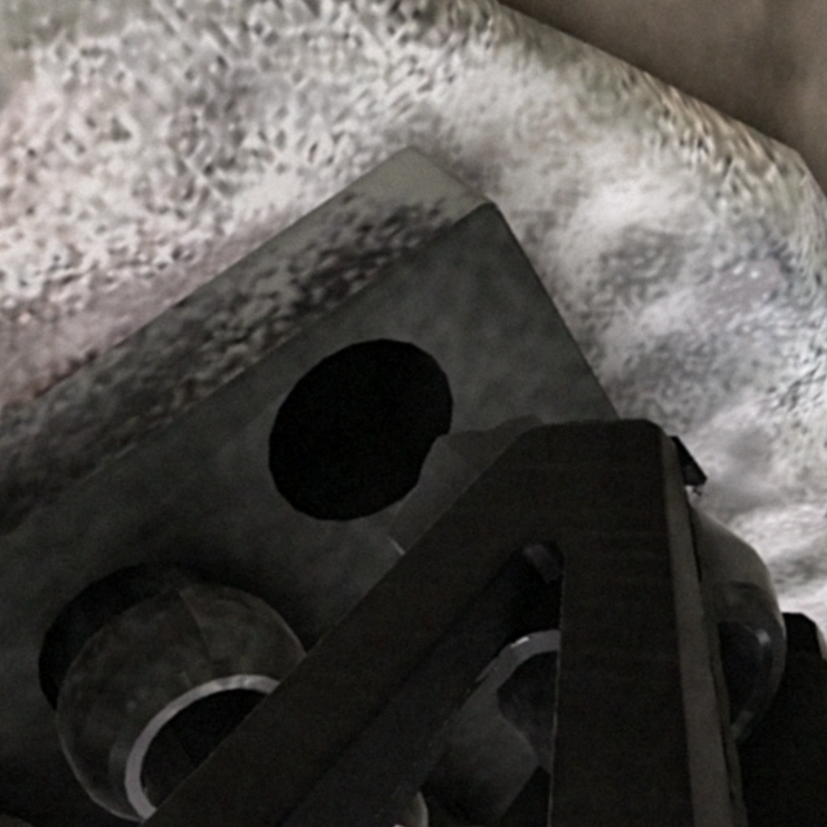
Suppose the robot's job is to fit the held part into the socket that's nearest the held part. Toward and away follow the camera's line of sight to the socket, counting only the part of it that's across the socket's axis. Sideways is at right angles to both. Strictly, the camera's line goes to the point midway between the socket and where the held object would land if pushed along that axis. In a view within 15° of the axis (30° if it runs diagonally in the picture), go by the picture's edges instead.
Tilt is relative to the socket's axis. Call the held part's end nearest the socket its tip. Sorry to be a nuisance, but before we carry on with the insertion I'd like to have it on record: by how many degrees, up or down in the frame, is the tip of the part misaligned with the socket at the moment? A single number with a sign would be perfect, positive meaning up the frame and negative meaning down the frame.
-2°
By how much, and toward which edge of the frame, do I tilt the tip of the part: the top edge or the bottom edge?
2° toward the top edge
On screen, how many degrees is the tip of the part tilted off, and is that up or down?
2°, down
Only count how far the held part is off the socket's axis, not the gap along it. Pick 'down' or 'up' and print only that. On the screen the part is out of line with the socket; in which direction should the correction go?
down
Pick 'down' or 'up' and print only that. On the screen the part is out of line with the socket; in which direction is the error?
up
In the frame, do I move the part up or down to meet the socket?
down
